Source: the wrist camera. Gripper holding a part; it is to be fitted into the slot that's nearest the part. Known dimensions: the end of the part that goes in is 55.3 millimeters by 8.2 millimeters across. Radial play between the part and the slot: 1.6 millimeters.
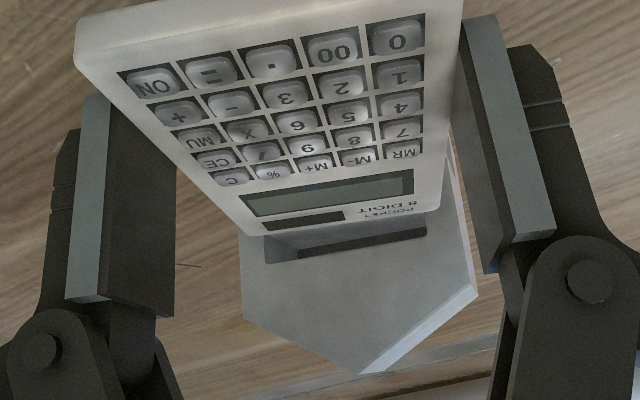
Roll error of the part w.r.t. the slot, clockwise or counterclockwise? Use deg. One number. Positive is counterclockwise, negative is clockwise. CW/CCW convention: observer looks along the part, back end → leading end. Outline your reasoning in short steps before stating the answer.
Across its leading end, its midline runs from [249, 225] to [436, 198]
Matched to the slot, that would run from [249, 225] to [436, 198]
So it's rolled about 0°
=> 0
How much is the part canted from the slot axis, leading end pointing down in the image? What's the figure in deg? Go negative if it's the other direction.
4
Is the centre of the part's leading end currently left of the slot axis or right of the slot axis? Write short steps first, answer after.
Leading end at [340, 212], slot at [340, 235]
Gap along the axis ≈ 30.0 mm
Pushed straight in, it lands at [367, 233]
Its miss has a component of 27.0 px right
Scale that way ≈ 2.82 px/mm
Offset = 27.0 / 2.82 = 9.6 mm
=> Right
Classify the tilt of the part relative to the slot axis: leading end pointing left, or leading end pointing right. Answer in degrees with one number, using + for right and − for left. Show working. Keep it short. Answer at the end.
Leading end at [340, 212]
50 mm back along its center line: [306, 129]
If it were straight, that would be at [263, 150]
The difference has a component of 40.6 px right
At about 4.68 px/mm, that's 40.6 / 4.68 = 8.7 mm
Its back end leans asin(8.7 / 50) = 10° that way, so its leading end points left
=> -10
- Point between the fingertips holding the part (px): [294, 97]
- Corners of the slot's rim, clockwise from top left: [263, 234], [422, 202], [428, 236], [265, 265]
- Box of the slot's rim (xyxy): [263, 202, 428, 265]
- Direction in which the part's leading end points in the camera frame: [0.17, 0.35, 0.92]
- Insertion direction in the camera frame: [0.34, 0.27, 0.90]
